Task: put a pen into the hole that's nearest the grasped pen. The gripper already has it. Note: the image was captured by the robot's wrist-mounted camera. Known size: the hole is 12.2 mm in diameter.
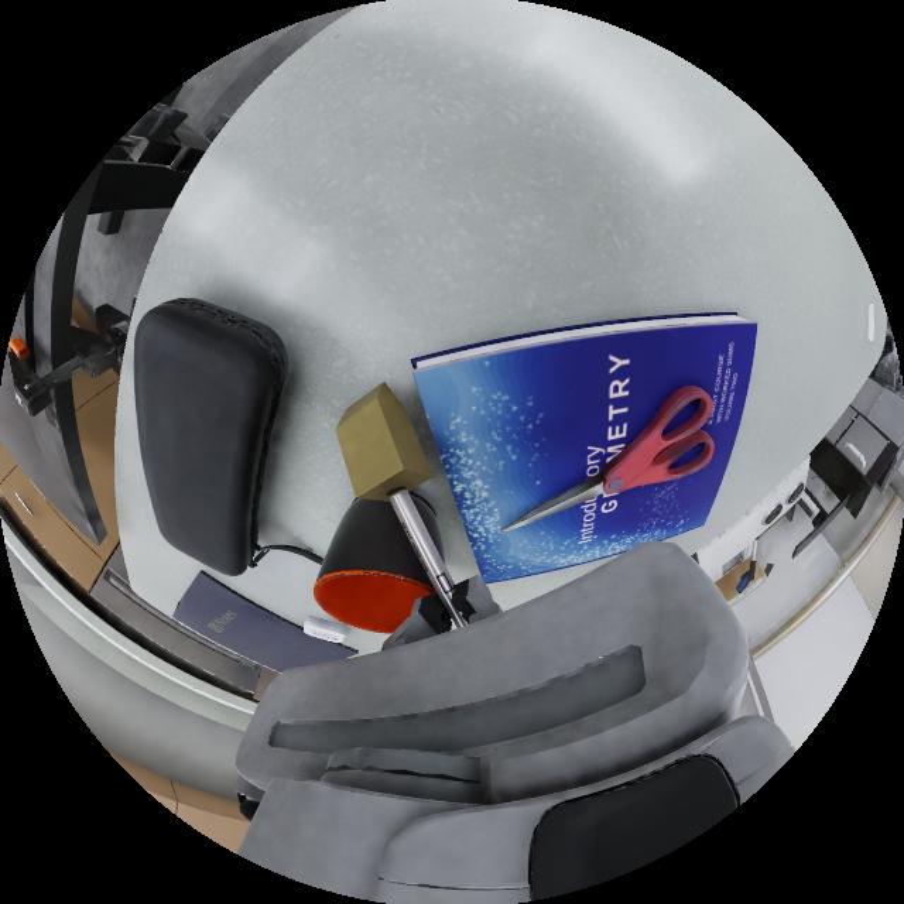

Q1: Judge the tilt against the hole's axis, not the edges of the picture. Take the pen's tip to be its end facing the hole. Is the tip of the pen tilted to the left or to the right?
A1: The tip is tilted to the left.

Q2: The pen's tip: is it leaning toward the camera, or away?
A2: toward
